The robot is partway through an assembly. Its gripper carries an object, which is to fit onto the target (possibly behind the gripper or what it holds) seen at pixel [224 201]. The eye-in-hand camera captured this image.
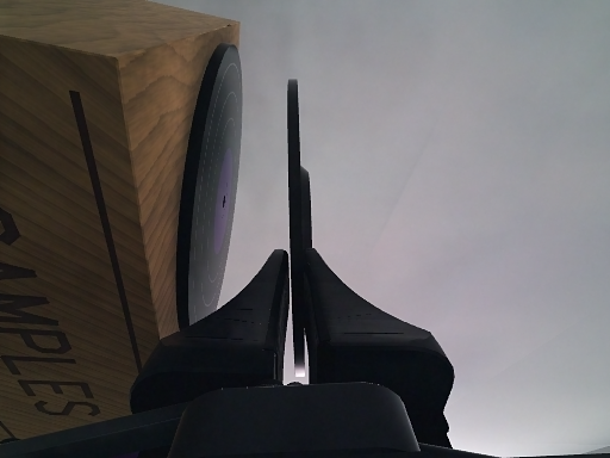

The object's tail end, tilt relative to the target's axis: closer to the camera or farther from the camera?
Closer
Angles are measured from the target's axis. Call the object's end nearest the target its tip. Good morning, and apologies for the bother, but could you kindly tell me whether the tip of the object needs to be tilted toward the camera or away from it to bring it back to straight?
Toward
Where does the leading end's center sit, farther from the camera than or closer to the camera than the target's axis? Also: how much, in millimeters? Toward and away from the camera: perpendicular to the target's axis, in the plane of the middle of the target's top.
Can't tell exactly from this view: probably between 11 mm closer and 11 mm farther. A closer look or another angle would help.
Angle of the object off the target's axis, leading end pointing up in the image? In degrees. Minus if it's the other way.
-9
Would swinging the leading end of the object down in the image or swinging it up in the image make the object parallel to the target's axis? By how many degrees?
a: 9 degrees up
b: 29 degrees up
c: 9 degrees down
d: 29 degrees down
a
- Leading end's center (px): [293, 228]
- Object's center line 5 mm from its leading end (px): [302, 227]
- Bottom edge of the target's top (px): [207, 336]
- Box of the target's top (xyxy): [188, 45, 242, 348]
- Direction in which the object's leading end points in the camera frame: [-1.00, 0.03, -0.02]
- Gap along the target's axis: 40 mm
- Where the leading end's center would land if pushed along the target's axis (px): [221, 219]
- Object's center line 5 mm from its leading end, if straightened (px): [301, 229]
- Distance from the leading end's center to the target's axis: 10 mm
